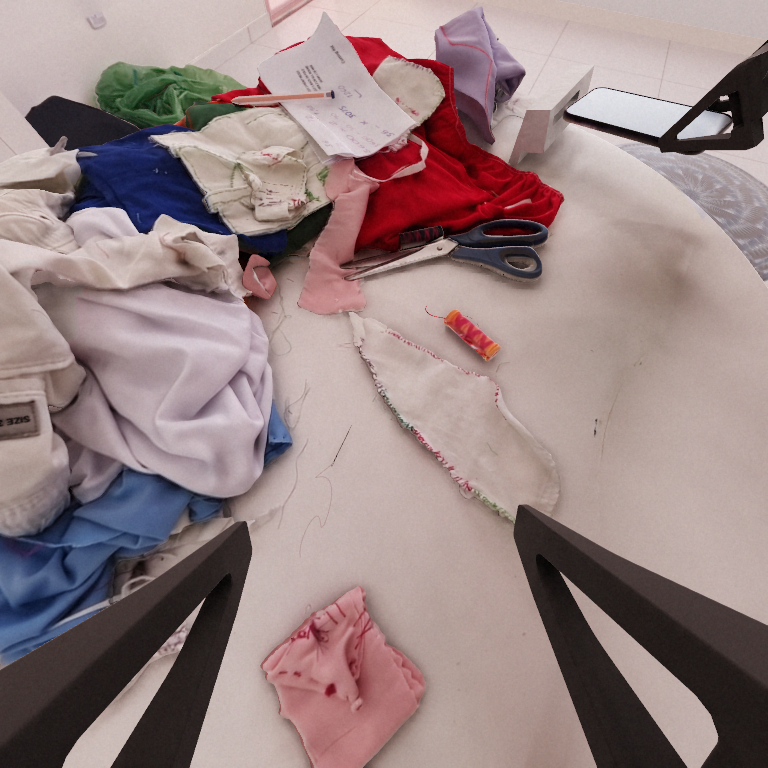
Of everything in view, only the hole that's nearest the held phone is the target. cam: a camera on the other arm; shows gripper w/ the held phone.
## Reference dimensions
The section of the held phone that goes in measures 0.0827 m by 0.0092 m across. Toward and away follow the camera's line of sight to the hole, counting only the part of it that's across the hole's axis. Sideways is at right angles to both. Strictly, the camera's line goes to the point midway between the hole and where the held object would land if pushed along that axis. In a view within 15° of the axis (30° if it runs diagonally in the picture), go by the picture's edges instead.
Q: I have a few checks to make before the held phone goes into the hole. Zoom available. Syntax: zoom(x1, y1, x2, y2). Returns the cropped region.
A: zoom(488, 0, 768, 280)
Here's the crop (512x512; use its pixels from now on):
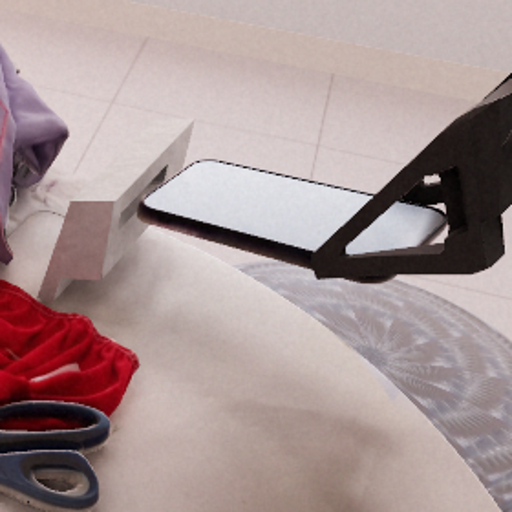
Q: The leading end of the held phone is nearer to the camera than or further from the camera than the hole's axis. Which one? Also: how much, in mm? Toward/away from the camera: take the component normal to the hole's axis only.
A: Can't tell exactly from this view: somewhere between 14.0 mm nearer and 5.0 mm further. I'd look again from closer, or from another side.
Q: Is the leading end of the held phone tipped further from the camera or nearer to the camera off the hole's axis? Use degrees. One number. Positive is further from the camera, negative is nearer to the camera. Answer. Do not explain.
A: 8
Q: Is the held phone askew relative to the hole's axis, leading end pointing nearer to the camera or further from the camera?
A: further
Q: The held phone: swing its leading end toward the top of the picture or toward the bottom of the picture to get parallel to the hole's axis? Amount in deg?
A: down, 11°
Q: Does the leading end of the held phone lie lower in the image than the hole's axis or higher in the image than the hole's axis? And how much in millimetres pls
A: higher, 5.5 mm
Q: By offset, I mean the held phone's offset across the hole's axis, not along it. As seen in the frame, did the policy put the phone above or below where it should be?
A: Above
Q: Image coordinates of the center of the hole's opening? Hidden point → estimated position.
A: [143, 196]
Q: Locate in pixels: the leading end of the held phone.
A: [163, 186]
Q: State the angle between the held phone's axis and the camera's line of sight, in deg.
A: 68°
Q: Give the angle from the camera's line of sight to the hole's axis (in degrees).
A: 74°
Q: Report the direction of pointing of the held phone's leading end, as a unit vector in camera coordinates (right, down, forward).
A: [-0.67, -0.61, 0.42]
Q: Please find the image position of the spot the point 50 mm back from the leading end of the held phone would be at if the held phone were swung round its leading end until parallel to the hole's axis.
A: [245, 185]
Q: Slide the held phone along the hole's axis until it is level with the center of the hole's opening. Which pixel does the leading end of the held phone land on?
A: [145, 186]
